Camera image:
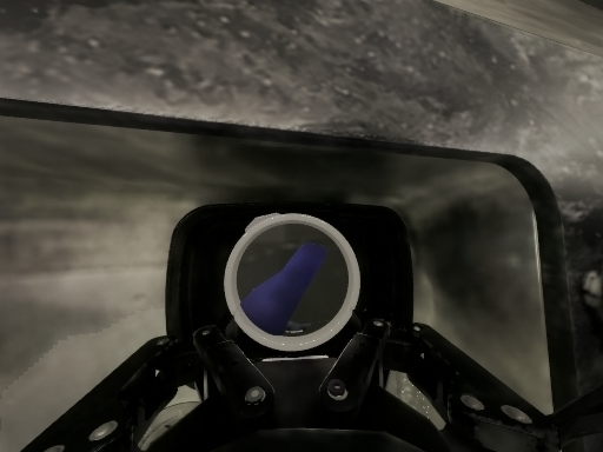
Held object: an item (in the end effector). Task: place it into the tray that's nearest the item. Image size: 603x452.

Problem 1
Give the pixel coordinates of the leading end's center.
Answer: [290, 281]

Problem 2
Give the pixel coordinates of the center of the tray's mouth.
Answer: [308, 286]

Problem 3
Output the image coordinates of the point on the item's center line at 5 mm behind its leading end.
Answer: [290, 283]

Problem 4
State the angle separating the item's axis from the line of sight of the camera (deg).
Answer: 13 degrees

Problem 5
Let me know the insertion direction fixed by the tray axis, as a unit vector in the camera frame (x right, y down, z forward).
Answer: [-0.24, 0.06, 0.97]

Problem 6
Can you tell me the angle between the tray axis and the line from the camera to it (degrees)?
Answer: 21 degrees

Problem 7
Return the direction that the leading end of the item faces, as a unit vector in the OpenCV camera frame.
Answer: [-0.04, 0.05, 1.00]

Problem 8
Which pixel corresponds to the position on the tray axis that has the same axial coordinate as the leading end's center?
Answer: [320, 297]

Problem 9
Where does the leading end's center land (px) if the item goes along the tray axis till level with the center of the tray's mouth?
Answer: [283, 273]

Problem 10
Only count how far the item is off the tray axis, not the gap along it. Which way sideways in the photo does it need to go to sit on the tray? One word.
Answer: right

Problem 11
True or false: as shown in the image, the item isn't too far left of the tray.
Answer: False

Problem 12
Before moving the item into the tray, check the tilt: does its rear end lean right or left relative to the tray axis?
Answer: left

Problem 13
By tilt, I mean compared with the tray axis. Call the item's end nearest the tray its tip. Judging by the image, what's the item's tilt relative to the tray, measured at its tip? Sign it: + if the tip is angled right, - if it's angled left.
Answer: 11°

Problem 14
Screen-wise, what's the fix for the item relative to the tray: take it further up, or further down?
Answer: Take it further down on the screen.

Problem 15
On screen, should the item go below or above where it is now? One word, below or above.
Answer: below
